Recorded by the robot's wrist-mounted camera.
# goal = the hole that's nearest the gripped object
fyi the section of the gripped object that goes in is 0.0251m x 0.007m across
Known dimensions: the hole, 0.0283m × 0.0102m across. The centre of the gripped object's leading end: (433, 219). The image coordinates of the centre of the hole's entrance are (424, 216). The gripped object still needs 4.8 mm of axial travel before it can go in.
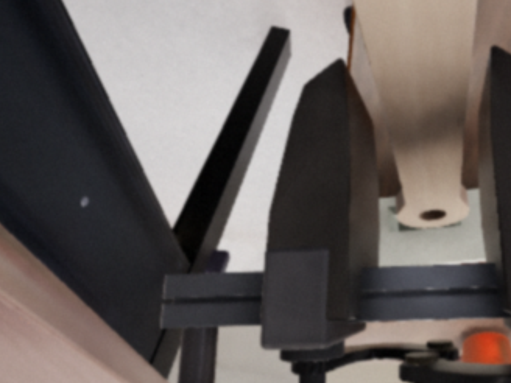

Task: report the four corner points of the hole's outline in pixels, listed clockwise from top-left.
(387, 206), (458, 199), (461, 225), (389, 232)

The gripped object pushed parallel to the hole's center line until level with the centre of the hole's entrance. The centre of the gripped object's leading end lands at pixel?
(433, 220)

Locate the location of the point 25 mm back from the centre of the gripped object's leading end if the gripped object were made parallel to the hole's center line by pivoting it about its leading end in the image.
(432, 208)

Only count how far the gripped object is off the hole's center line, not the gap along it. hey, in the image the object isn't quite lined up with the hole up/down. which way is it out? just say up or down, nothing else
down

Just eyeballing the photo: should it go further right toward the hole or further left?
It should go further left.

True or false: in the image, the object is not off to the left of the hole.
True

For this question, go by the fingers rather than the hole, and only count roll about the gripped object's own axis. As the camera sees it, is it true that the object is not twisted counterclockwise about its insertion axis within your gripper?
No

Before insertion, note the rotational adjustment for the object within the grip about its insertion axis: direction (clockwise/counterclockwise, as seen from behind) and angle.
Clockwise, 4°

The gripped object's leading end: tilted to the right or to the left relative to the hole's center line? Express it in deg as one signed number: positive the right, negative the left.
1

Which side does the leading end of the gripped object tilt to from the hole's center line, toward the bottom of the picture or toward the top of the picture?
Down

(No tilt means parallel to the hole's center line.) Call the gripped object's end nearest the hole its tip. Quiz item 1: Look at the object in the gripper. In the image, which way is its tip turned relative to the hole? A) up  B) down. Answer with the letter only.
B
